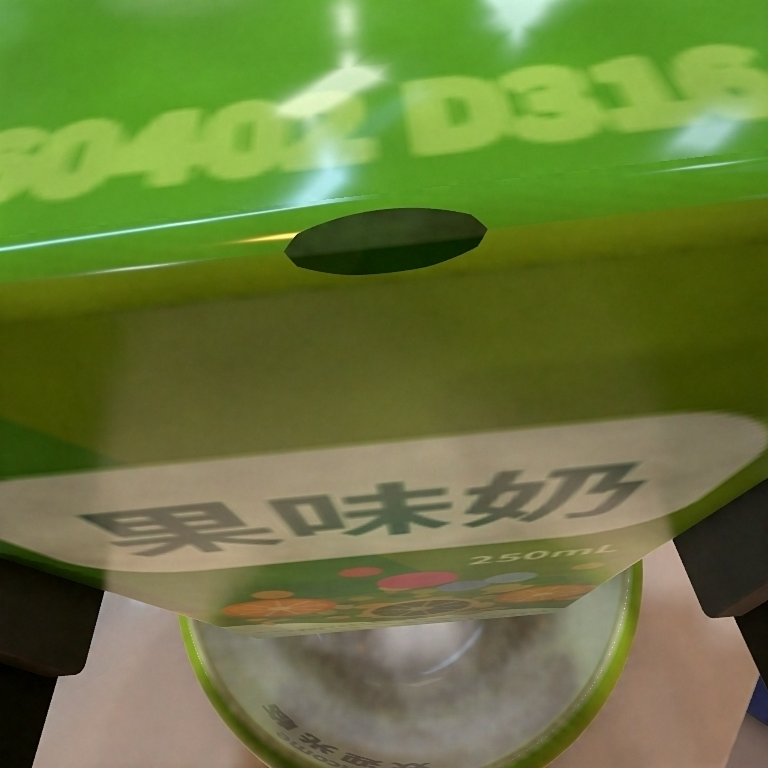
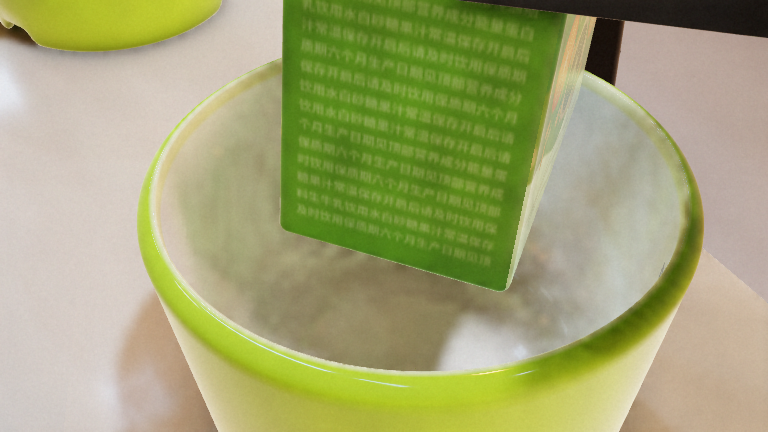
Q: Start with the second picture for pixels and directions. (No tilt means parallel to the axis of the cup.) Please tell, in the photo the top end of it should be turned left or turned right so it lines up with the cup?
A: left
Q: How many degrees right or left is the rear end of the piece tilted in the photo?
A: 5° right.
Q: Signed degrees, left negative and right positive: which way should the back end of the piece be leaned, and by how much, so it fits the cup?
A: -5°
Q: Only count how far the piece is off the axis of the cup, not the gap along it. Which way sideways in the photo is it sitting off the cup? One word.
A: right
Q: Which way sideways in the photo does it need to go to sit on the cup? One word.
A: left
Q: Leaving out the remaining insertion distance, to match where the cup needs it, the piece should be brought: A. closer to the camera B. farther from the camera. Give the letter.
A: B
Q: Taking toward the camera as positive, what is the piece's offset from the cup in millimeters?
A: 1.1 mm
